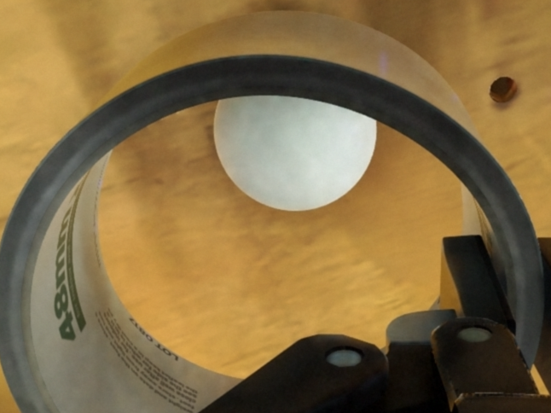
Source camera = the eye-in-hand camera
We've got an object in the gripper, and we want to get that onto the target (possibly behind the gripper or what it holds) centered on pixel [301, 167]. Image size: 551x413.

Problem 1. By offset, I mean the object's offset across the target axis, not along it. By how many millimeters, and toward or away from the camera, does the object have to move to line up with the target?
2.9 mm toward the camera.

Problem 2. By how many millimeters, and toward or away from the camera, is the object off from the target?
2.9 mm away from the camera.

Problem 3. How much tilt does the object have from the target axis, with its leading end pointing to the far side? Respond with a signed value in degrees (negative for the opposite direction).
12

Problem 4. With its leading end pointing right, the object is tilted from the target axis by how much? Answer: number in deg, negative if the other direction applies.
4

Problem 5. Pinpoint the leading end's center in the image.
(278, 220)

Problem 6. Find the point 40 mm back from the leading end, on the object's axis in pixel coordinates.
(266, 300)

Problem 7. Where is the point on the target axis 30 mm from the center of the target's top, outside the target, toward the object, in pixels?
(311, 239)

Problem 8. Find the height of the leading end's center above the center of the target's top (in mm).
16.9 mm

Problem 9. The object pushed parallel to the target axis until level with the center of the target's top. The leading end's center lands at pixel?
(274, 181)

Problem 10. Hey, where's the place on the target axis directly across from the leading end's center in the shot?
(306, 205)
